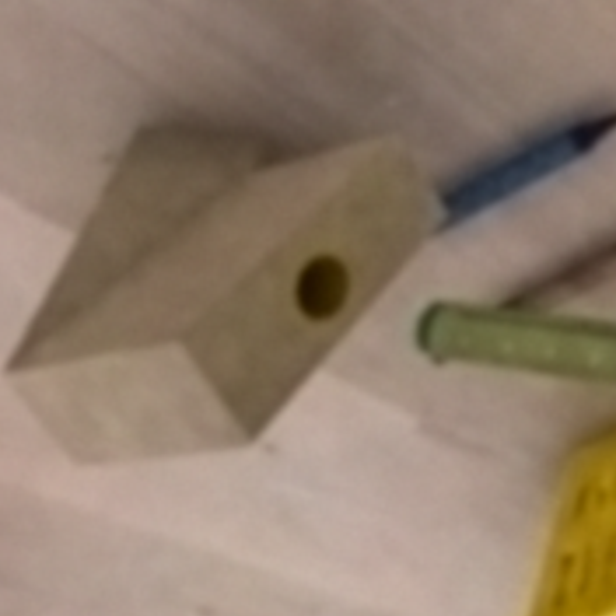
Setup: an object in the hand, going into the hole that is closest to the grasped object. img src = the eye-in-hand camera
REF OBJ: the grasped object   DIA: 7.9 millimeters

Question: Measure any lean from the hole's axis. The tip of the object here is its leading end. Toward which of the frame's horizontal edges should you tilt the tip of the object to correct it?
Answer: Toward the bottom edge

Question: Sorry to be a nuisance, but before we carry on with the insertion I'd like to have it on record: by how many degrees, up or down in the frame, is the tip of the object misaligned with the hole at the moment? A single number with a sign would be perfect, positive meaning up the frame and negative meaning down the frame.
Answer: +14.3°

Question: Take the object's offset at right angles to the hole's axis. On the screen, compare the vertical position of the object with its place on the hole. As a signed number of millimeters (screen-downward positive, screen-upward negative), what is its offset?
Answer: +9 mm

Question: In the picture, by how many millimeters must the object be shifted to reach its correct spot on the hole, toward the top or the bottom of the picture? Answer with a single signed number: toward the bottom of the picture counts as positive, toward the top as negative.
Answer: -9 mm

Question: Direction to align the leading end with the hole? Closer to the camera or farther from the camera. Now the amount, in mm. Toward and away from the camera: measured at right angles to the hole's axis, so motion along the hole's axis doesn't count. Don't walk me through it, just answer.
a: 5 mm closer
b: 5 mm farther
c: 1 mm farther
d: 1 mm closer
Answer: b

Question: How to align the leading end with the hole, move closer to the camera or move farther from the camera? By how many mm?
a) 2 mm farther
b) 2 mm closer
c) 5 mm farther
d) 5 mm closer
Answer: c

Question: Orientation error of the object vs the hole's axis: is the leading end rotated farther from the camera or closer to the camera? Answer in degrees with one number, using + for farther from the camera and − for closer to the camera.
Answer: -9.4

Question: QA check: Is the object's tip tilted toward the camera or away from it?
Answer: The tip is tilted 9.4° toward the camera.

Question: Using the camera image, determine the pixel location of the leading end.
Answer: (430, 326)

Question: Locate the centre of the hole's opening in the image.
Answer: (323, 287)

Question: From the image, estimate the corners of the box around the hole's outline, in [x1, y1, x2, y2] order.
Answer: [295, 254, 349, 321]

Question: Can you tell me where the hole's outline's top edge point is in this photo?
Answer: (323, 254)

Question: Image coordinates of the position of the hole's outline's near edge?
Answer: (295, 291)

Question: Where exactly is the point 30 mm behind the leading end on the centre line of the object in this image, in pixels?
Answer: (607, 352)

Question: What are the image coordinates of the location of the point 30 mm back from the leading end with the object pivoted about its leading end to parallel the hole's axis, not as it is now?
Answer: (589, 300)

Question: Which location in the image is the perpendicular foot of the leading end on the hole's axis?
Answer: (450, 261)

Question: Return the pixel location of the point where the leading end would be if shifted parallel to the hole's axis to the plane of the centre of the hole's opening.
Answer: (298, 348)
